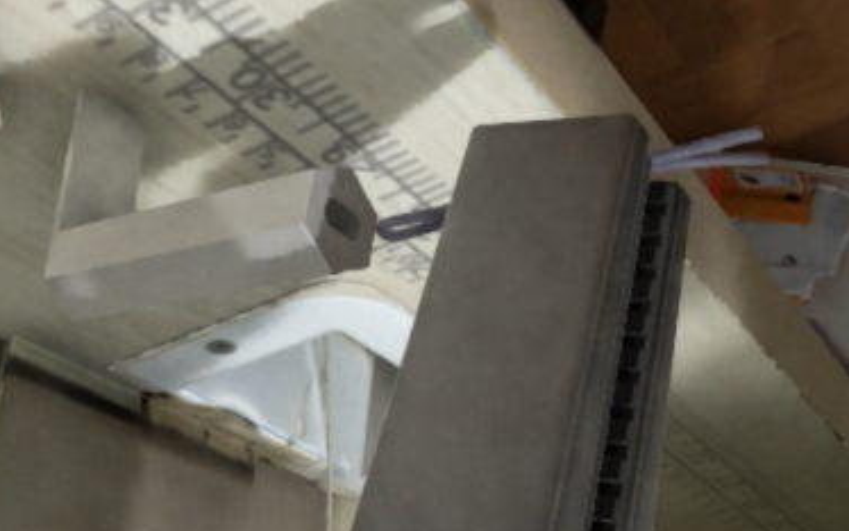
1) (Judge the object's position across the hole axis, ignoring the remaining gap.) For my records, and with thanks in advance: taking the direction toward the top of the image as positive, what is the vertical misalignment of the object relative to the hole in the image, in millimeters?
-2.8 mm
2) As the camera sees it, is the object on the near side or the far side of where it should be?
the far side
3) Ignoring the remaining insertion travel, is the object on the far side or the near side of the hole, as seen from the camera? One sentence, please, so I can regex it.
It is on the far side.
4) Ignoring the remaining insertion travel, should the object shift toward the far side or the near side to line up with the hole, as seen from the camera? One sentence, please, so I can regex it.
It should shift toward the near side.
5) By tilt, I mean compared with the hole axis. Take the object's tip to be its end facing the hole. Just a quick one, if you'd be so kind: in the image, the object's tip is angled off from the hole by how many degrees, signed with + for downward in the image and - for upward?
+2.5°
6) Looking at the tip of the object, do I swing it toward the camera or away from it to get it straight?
Away
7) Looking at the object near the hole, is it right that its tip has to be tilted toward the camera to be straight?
No
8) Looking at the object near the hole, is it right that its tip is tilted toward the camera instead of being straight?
Yes
